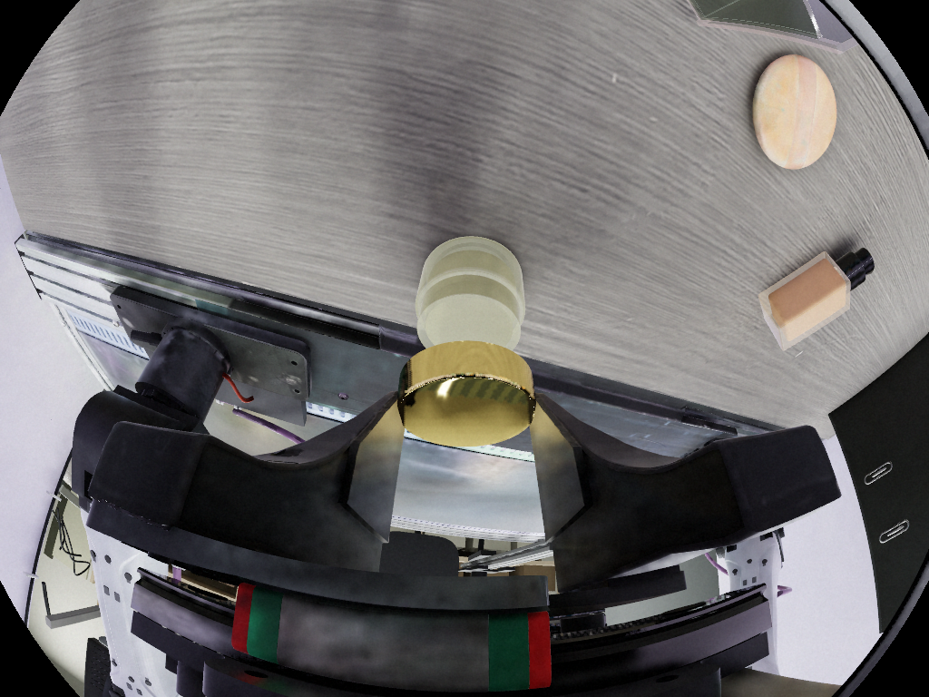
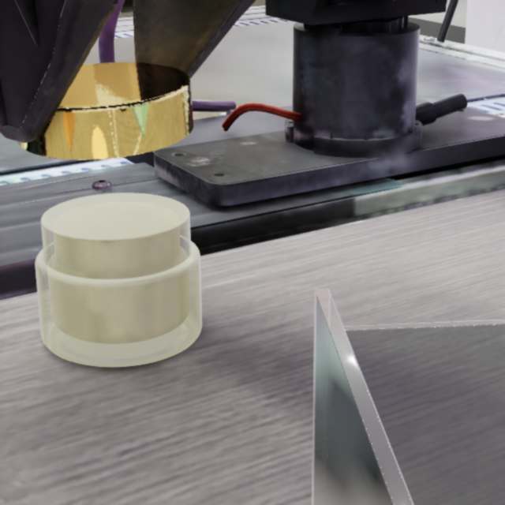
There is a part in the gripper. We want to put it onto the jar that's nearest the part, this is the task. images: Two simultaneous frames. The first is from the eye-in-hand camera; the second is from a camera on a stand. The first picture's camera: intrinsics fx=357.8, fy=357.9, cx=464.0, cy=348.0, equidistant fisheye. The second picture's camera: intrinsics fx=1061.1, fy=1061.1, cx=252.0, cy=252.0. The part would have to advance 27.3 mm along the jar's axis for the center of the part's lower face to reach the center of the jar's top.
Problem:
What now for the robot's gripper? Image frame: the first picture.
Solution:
Swing the part's tail end 4° left, pivoting on its leading end. Move the part 2 mm toward the camera. Then push it straight on.
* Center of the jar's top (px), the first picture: (468, 333)
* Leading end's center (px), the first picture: (466, 385)
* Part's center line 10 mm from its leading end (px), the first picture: (466, 405)
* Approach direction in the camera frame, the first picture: [0.06, -0.76, 0.65]
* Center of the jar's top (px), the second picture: (116, 214)
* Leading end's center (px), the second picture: (106, 131)
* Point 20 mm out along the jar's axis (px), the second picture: (112, 154)
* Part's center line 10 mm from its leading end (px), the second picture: (103, 100)
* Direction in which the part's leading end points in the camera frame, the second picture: [0.04, 0.91, 0.40]
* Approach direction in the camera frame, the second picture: [0.01, 0.94, 0.35]
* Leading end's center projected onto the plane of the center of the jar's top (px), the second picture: (110, 213)
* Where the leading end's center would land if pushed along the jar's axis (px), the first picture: (469, 336)
